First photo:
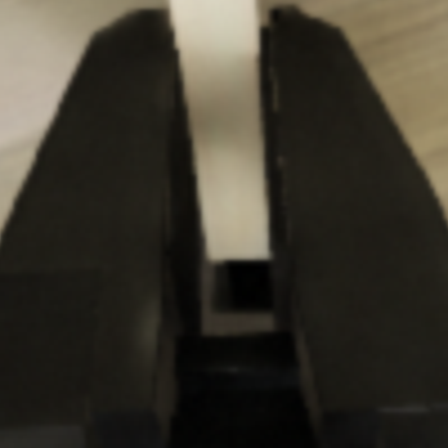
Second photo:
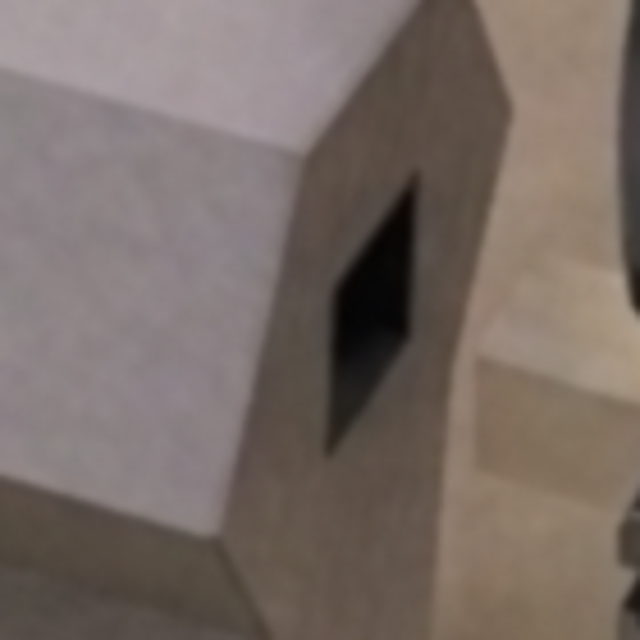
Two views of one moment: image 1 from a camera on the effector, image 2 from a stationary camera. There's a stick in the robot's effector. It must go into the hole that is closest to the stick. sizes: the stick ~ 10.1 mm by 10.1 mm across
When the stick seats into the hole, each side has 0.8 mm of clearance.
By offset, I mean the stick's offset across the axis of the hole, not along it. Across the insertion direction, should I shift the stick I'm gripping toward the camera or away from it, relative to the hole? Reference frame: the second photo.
I should shift it toward the camera.
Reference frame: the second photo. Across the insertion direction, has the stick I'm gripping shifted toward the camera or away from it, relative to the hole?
It has shifted away from the camera.
